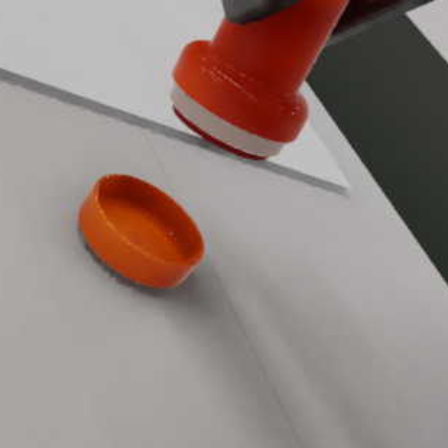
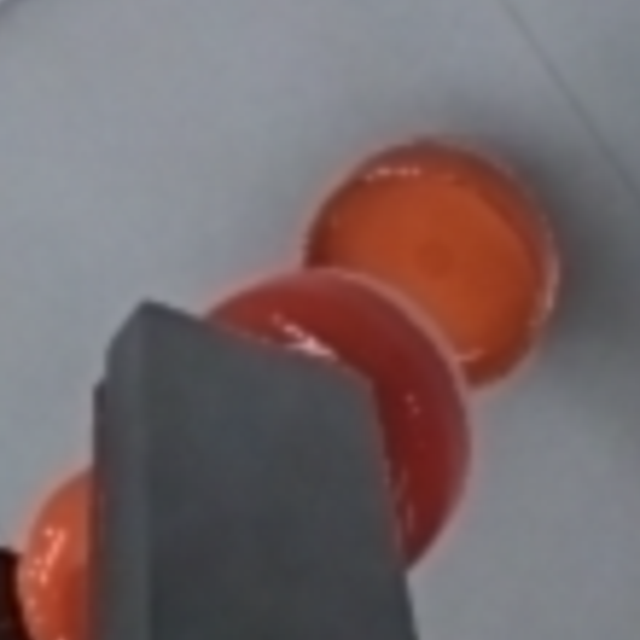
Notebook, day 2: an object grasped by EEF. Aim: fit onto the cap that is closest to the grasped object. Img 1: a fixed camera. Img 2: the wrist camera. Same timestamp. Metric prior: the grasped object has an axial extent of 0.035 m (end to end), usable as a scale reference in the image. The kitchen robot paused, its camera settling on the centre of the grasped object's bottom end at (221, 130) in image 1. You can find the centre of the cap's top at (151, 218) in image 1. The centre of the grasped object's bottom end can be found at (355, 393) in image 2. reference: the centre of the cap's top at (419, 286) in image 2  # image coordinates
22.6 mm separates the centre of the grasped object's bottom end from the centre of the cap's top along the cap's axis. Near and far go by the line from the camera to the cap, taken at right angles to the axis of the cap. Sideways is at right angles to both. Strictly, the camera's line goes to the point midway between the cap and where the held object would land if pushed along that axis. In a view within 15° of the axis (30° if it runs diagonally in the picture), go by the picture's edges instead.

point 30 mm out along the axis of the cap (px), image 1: (240, 101)
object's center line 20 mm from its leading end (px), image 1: (273, 32)
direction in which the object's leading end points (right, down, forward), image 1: [-0.47, 0.78, 0.41]
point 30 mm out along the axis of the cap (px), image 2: (320, 462)
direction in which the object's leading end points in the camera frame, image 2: [0.38, -0.15, 0.91]
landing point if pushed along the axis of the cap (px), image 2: (425, 269)
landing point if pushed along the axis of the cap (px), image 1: (156, 215)

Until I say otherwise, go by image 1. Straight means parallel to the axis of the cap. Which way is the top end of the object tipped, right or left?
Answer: It's tipped left.

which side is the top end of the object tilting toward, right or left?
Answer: left

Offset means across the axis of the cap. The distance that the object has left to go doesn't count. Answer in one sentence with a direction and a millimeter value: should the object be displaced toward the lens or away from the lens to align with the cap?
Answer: It should be displaced 2.0 mm toward the lens.

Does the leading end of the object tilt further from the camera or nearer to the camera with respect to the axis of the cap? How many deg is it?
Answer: nearer, 5°

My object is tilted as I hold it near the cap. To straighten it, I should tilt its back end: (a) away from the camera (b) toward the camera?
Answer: b
